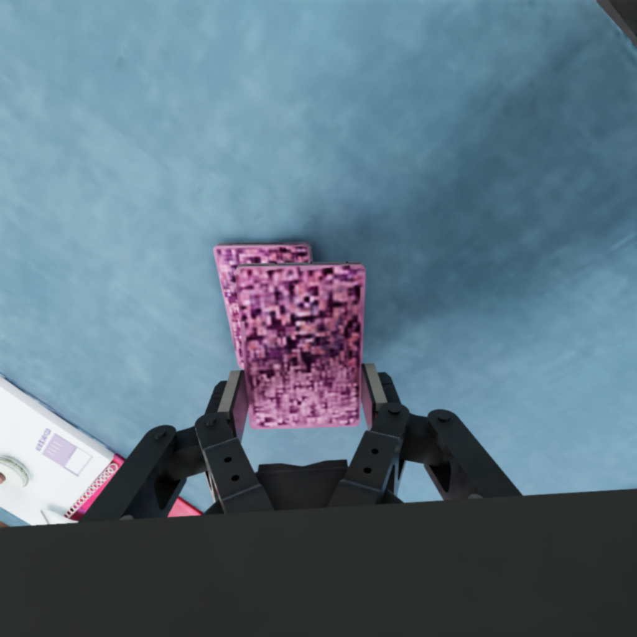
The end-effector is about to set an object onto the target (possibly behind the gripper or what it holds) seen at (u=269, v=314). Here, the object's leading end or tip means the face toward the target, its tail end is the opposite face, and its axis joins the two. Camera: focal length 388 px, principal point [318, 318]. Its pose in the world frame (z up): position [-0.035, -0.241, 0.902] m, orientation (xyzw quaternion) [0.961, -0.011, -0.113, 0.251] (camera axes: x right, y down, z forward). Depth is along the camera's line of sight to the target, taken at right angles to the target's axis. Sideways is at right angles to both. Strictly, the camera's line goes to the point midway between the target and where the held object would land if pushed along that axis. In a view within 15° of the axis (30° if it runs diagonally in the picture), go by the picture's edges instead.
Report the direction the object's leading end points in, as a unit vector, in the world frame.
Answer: [-0.25, -0.10, -0.96]
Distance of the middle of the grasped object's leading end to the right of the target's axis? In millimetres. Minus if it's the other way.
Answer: 25.8
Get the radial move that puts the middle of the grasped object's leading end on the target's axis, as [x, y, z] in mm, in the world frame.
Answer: [-33.6, -5.3, 0.0]
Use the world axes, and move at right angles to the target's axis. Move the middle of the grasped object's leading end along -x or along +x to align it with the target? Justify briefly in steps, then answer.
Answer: Move right ≈ -25.8 mm, along [0.85, -0.52, 0.00]
Move to the far side ≈ 22.0 mm, along [-0.52, -0.85, 0.00]
x: -25.8 × 0.85 + 22.0 × -0.52 = -33.4 mm
Answer: -x
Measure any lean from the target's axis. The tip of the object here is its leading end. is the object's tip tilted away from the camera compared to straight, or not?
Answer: yes
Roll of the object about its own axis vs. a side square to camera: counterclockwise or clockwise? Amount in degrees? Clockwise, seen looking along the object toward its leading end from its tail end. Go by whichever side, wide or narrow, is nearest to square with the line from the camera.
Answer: 2 degrees counterclockwise
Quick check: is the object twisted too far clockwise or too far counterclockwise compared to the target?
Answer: clockwise
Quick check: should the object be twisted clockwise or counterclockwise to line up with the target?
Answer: counterclockwise
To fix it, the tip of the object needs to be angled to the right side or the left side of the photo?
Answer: It needs to be angled to the right side.
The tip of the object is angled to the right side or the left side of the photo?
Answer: It is angled to the left side.
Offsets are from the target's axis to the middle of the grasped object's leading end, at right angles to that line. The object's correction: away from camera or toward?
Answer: Away from the camera.
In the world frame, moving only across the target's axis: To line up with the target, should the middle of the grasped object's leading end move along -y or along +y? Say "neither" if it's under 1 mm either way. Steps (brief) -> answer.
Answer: Move right ≈ -25.8 mm, along [0.85, -0.52, 0.00]
Move to the far side ≈ 22.0 mm, along [-0.52, -0.85, 0.00]
y: -25.8 × -0.52 + 22.0 × -0.85 = -5.3 mm
Answer: -y
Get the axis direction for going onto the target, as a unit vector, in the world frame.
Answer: [0.00, 0.00, -1.00]
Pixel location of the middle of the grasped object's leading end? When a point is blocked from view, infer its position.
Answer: [302, 348]
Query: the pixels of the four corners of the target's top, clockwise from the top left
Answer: [211, 245], [309, 244], [321, 374], [238, 369]
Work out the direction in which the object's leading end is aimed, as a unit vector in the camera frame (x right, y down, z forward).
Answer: [-0.03, -0.39, 0.92]
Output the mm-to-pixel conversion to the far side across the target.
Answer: 1.3
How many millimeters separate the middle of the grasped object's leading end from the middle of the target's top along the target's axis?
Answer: 44.6 mm
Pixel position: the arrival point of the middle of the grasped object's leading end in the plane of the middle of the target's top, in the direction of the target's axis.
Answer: [320, 308]
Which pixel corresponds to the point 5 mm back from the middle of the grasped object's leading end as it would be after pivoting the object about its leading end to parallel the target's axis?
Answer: [300, 354]
